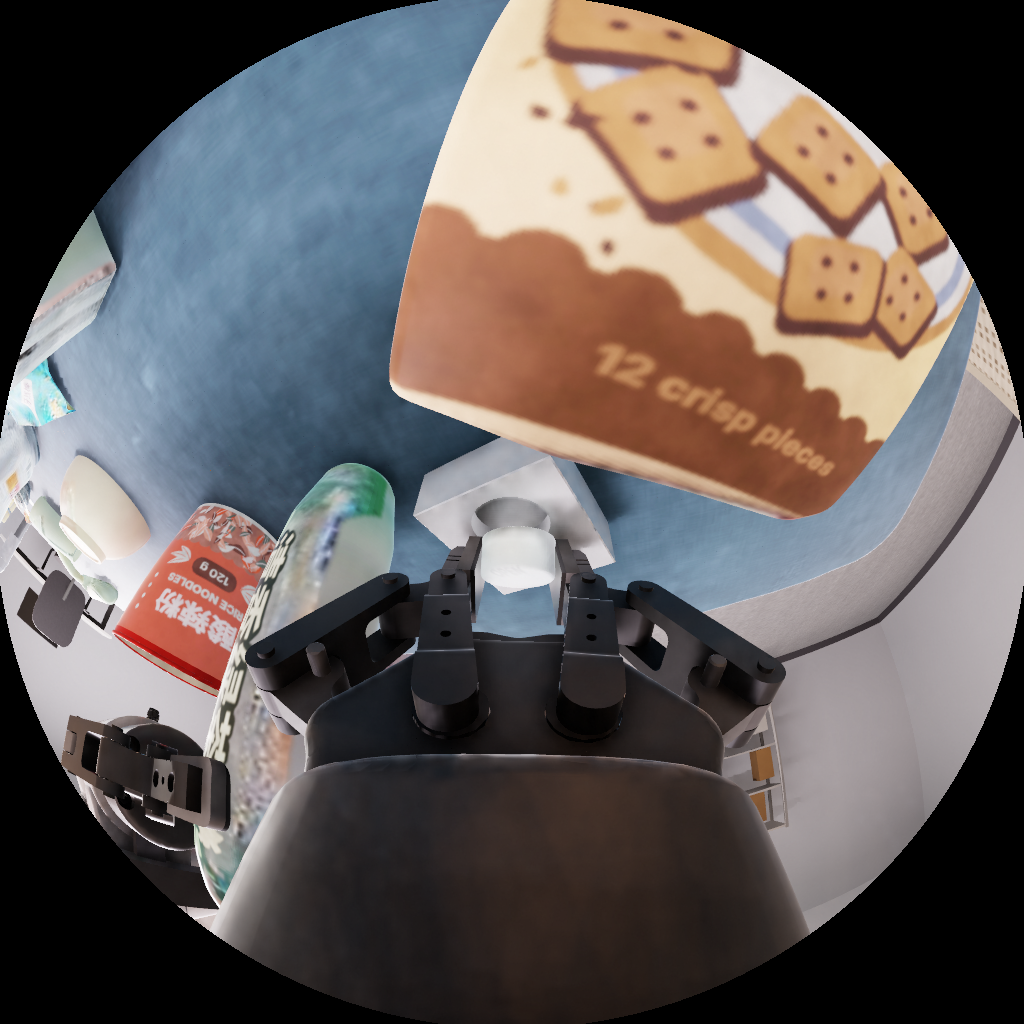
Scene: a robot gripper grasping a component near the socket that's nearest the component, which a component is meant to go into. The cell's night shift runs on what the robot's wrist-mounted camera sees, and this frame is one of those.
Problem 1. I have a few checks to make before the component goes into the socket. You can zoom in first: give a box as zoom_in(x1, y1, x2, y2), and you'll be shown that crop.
zoom_in(460, 420, 610, 570)
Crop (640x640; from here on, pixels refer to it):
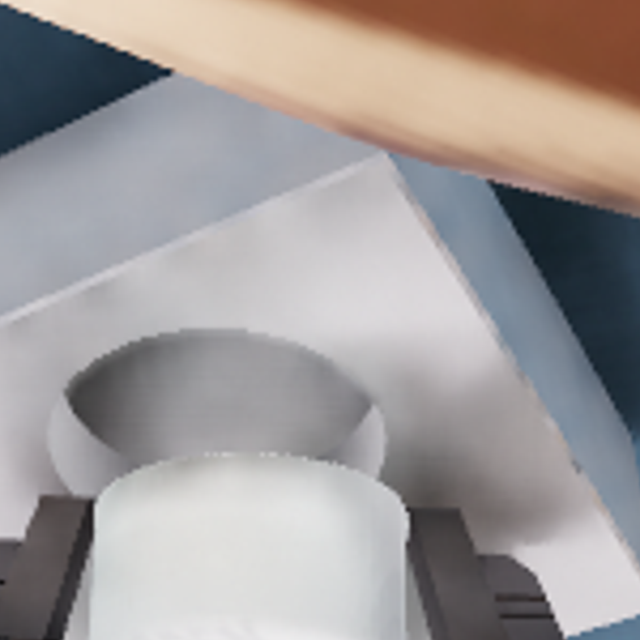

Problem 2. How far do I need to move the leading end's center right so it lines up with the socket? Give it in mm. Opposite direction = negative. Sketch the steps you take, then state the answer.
Leading end at (251, 517), socket at (216, 448)
Gap along the axis ≈ 6.3 mm
Pushed straight in, it lands at (251, 468)
Its miss has a component of 35.3 px right
Scale that way ≈ 10.01 px/mm
Offset = 35.3 / 10.01 = 3.5 mm
So: -3.5

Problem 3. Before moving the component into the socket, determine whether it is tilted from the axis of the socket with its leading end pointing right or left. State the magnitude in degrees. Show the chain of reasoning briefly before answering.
Leading end at (251, 517)
10 mm back along its center line: (248, 614)
If it were straight, that would be at (250, 600)
The difference has a component of 1.0 px left
At about 10.56 px/mm, that's 1.0 / 10.56 = 0.1 mm
Its back end leans asin(0.1 / 10) = 1° that way, so its leading end points right
So: right, 1 degree

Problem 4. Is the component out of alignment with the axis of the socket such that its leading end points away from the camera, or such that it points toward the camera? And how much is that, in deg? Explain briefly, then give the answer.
If it were straight, the component would be seen about 52° from end-on
It's seen about 68° from end-on
Its back end leans 68 - 52 = 16° away from the camera, so its leading end points toward the camera
So: toward, 16 degrees

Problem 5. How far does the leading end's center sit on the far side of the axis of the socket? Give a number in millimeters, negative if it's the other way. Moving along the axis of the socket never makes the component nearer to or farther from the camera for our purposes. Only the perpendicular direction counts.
2.9
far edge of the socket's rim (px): (215, 550)
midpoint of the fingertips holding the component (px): (247, 614)
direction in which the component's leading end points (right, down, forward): [0.03, -0.89, 0.45]
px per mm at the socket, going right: 10.1
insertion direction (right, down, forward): [0.02, -0.73, 0.68]
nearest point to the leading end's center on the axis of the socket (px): (215, 497)
